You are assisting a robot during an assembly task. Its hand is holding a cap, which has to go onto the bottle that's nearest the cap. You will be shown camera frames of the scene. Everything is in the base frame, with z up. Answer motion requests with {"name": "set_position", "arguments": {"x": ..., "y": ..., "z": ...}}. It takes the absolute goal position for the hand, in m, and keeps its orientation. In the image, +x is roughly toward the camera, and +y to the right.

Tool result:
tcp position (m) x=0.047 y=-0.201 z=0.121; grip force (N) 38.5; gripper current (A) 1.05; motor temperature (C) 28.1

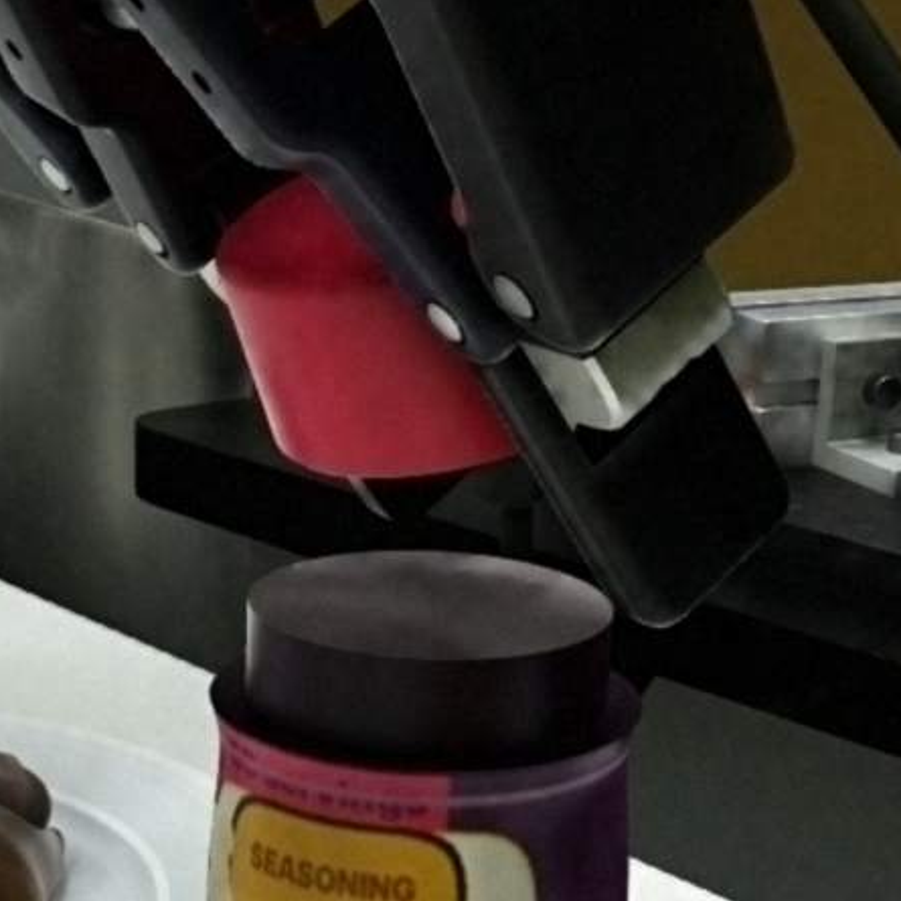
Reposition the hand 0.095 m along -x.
{"name": "set_position", "arguments": {"x": -0.048, "y": -0.201, "z": 0.121}}
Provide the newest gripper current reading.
1.05 A
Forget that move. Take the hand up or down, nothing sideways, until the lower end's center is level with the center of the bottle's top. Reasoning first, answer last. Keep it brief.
Now at x=0.047 y=-0.201 z=0.121
Move by x=0.000 y=0.000 z=-0.030
x: 0.047 + 0.000 = 0.047
y: -0.201 + 0.000 = -0.201
z: 0.121 - 0.030 = 0.091
Answer: {"name": "set_position", "arguments": {"x": 0.047, "y": -0.201, "z": 0.091}}
